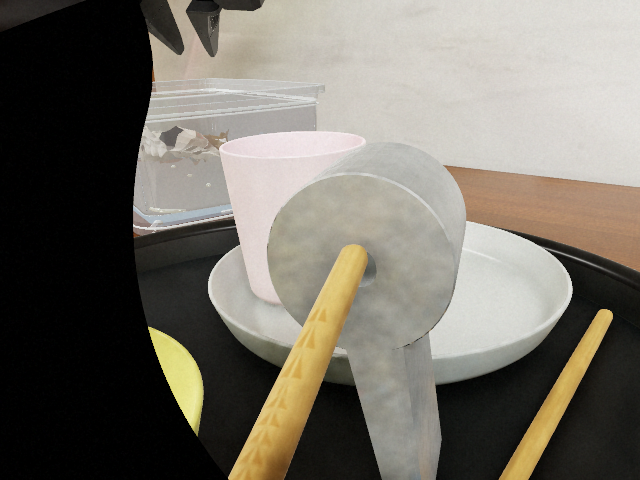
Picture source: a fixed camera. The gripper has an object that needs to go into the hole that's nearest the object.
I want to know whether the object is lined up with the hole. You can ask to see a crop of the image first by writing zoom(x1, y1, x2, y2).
zoom(270, 190, 410, 330)
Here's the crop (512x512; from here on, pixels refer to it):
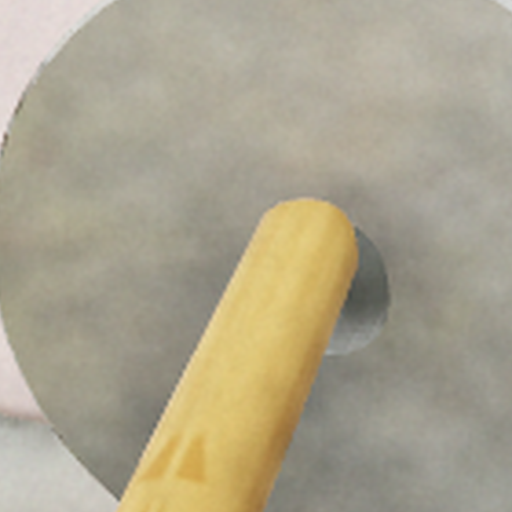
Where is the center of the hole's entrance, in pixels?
(315, 286)
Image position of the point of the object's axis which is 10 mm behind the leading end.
(276, 317)
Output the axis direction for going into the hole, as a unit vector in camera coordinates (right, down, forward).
[0.30, -0.34, 0.89]
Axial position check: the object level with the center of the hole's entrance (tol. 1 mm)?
Yes
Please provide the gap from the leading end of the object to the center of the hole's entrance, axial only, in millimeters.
0.5
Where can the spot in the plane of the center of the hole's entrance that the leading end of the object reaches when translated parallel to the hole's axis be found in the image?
(314, 232)
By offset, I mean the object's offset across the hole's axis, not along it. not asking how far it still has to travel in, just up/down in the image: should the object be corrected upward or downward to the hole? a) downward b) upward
a
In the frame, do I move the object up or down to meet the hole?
down
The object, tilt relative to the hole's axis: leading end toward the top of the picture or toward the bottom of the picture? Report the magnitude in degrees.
10.1° up
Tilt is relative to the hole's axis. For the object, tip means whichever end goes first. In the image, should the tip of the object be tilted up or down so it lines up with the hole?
down
